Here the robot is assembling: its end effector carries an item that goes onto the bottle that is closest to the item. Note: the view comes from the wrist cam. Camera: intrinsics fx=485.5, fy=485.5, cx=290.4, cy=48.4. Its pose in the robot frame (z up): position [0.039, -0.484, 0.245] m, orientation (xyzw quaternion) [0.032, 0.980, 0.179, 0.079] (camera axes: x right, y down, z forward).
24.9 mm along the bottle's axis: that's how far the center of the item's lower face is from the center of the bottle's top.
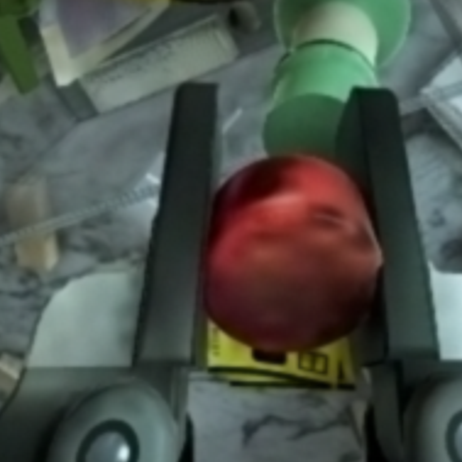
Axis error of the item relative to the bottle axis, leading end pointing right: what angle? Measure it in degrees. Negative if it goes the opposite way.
-10
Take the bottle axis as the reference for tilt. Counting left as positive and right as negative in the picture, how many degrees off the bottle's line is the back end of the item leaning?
-10°
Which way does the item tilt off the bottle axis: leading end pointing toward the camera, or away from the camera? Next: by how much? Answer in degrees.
2° away
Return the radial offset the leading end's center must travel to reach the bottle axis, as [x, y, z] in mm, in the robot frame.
[-1.8, 1.6, 0.0]
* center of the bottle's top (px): [315, 142]
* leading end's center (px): [287, 220]
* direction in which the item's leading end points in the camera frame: [-0.04, -0.35, 0.94]
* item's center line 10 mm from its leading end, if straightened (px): [275, 272]
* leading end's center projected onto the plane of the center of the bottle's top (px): [305, 135]
